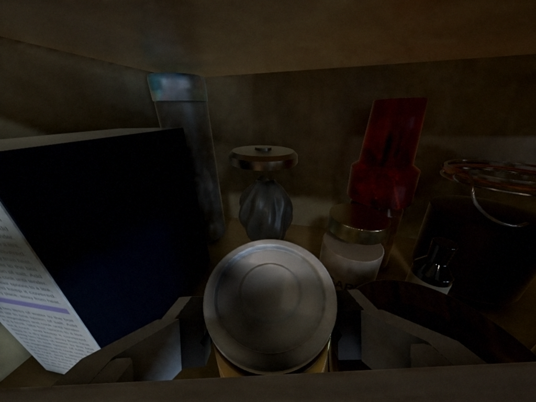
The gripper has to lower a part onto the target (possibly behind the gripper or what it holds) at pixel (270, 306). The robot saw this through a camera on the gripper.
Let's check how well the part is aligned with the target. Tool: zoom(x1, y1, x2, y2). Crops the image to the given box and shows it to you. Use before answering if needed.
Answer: zoom(140, 122, 420, 402)
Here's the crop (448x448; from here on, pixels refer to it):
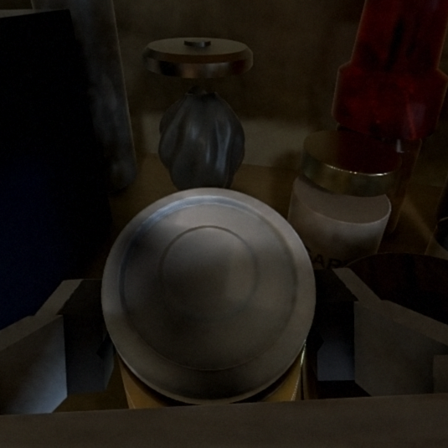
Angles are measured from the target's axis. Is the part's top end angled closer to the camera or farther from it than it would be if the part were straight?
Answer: It's angled closer to the camera.
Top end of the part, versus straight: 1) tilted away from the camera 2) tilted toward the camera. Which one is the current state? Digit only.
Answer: 2
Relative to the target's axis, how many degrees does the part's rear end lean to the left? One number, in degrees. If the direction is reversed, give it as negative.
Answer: 0
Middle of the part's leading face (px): (208, 273)
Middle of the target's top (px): (209, 294)
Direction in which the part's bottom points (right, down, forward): [0.01, 0.81, 0.58]
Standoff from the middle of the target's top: 7.4 mm
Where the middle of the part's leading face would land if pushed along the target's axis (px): (208, 293)
